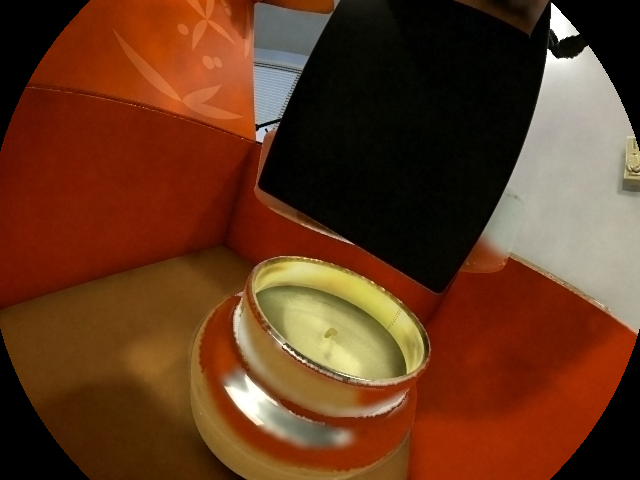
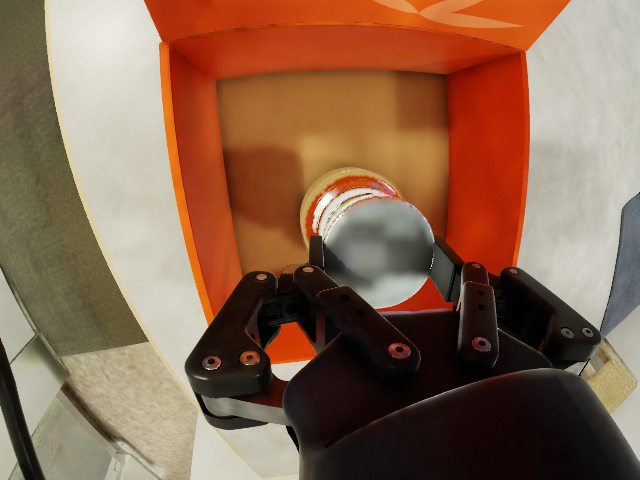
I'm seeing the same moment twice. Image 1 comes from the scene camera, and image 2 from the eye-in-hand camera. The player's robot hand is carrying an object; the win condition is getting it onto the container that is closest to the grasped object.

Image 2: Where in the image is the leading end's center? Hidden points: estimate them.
[376, 249]
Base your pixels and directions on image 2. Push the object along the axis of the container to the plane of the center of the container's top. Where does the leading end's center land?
[363, 234]
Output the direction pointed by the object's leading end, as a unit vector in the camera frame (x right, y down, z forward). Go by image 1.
[-0.20, 0.92, 0.34]
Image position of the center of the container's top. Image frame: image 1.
[347, 304]
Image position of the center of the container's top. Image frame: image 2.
[366, 236]
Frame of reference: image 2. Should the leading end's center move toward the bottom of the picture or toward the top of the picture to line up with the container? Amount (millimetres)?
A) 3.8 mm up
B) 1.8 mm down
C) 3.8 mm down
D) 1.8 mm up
B
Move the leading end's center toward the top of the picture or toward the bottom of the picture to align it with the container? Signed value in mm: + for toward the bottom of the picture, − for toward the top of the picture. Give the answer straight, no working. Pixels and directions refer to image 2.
1.8
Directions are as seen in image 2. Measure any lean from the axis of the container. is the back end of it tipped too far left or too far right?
left
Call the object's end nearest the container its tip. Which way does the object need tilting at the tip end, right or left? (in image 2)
Left
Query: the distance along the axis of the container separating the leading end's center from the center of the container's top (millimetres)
28.1 mm
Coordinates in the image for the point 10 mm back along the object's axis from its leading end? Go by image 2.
[380, 253]
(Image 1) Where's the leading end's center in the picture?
[384, 212]
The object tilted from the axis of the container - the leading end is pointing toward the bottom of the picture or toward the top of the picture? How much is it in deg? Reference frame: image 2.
Down, 8°
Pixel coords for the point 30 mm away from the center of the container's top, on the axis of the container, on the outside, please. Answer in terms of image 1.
[394, 209]
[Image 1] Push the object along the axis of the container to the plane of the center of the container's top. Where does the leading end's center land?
[340, 303]
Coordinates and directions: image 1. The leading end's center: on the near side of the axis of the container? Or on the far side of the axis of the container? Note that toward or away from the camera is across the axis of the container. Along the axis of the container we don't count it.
Near side
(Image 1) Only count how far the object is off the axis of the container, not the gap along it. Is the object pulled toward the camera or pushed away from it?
pulled
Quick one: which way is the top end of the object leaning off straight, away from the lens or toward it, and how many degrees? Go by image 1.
Toward the lens, 7°
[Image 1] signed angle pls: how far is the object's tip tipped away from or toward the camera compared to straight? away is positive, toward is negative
+7°
